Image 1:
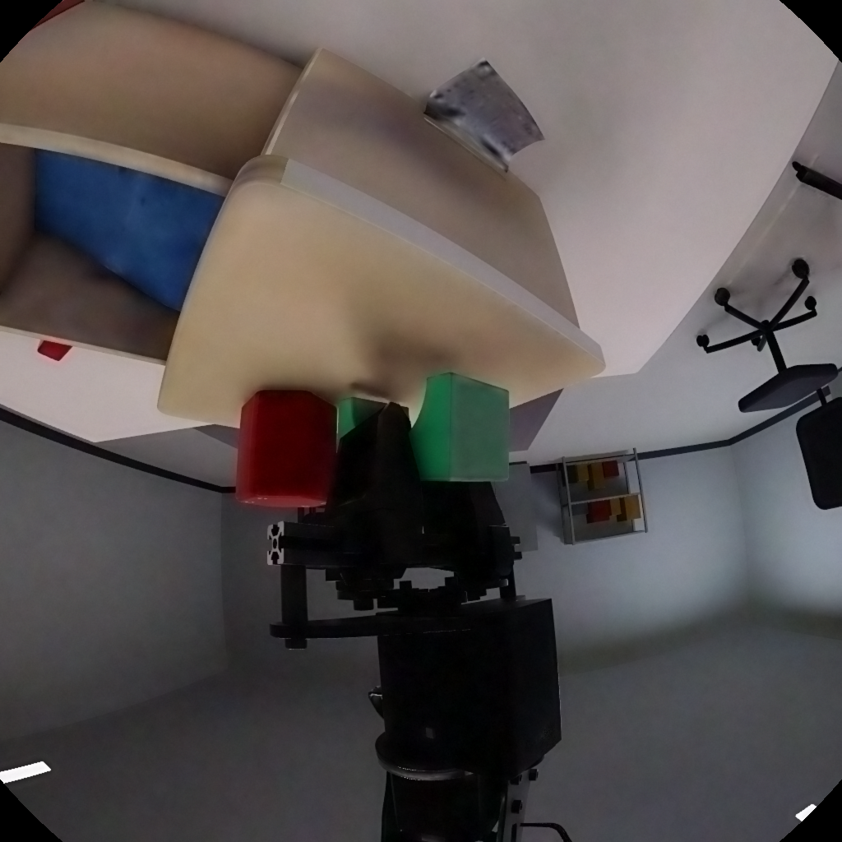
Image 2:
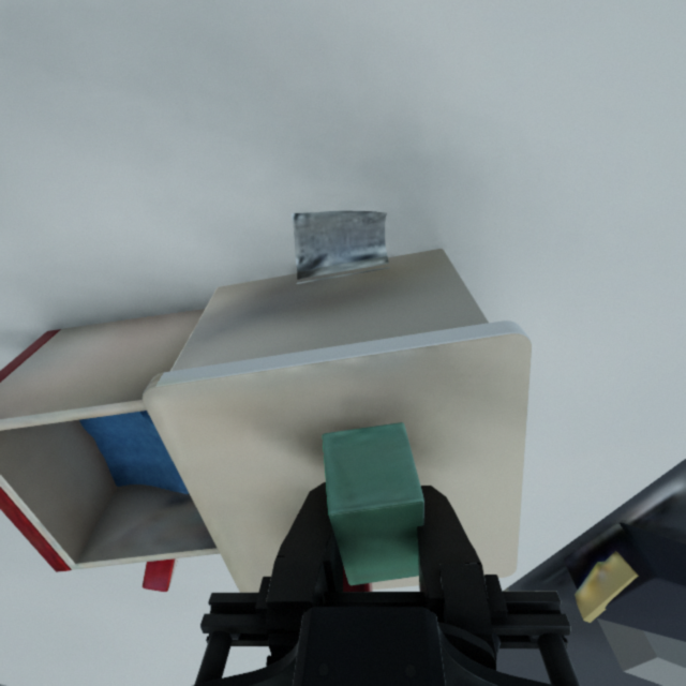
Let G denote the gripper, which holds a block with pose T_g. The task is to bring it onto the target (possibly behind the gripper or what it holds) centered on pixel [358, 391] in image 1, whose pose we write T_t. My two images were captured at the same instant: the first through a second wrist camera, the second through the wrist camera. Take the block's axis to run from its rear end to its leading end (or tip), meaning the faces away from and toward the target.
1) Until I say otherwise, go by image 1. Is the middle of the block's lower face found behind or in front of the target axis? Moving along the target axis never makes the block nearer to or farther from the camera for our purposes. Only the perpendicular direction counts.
In front

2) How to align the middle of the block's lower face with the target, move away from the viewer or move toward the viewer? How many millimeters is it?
Away, 17 mm

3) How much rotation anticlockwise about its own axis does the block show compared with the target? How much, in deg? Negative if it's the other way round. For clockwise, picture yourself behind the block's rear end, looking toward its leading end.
-1.7

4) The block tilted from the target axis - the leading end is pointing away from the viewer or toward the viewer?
Toward

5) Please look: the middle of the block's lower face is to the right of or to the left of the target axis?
Right

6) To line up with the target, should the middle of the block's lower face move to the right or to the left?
Left
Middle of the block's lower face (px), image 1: (416, 394)
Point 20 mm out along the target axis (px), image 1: (358, 438)
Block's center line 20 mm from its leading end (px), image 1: (415, 450)
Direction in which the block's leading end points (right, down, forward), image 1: [0.02, -0.99, 0.15]
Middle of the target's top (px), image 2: (358, 498)
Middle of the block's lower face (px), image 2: (368, 471)
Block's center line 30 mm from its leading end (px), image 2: (380, 548)
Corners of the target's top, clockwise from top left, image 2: (130, 385), (542, 329), (516, 577), (244, 603)
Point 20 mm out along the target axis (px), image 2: (360, 539)
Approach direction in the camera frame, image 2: [-0.01, -0.52, 0.86]
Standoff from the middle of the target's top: 9 mm
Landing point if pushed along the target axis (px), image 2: (367, 454)
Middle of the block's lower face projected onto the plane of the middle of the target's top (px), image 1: (415, 370)

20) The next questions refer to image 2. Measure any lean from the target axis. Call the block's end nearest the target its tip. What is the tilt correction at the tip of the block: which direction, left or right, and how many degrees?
Right, 3.9°

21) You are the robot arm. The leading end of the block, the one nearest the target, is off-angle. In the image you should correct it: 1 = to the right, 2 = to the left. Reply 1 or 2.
1
